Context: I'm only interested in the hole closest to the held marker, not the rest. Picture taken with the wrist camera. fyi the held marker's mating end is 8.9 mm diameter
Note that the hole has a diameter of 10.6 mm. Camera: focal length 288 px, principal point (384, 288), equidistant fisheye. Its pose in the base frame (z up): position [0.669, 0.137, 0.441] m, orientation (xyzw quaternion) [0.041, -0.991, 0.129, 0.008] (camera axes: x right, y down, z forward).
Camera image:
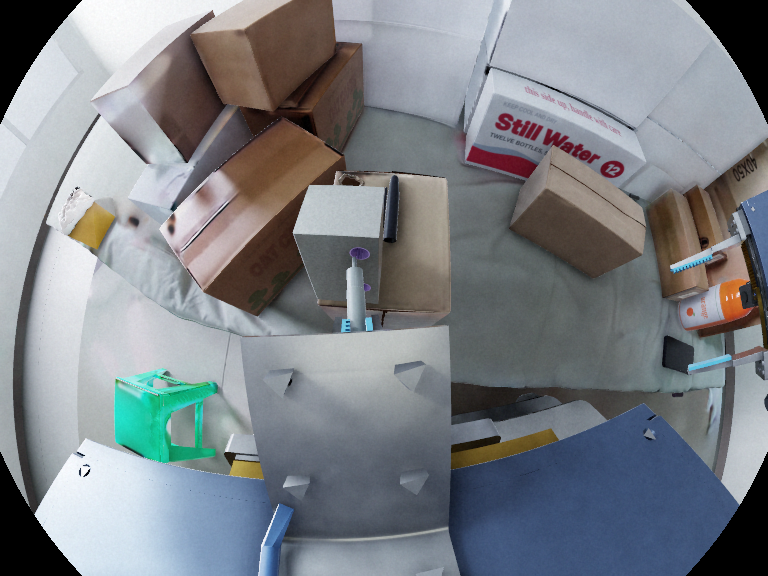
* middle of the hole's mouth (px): (359, 253)
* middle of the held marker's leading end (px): (354, 257)
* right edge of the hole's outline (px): (368, 255)
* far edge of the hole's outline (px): (358, 258)
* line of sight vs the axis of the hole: 54°
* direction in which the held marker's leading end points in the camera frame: [-0.09, -0.88, 0.47]
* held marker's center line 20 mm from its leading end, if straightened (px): (349, 287)
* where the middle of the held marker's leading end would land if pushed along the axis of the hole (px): (354, 252)
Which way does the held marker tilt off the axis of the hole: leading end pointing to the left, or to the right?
left
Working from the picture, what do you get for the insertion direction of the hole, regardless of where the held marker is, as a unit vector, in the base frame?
[0.00, -0.97, -0.25]
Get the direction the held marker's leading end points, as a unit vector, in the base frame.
[0.16, -0.96, -0.24]
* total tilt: 9°
